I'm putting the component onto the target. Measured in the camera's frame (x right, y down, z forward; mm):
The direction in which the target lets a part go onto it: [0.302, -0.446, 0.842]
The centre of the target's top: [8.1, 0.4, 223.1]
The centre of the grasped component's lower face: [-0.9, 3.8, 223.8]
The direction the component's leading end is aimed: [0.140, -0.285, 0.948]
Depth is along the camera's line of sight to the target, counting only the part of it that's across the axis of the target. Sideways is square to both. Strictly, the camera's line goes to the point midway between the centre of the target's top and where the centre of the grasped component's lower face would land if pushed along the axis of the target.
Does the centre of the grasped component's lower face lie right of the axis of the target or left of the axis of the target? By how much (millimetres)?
left, 5.7 mm
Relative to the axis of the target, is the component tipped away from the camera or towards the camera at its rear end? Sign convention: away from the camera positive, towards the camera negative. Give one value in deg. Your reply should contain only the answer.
-14
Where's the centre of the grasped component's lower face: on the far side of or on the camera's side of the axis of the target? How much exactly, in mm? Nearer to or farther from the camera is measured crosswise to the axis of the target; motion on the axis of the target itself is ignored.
far side, 6.8 mm
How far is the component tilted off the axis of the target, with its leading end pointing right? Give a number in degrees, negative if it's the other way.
-3
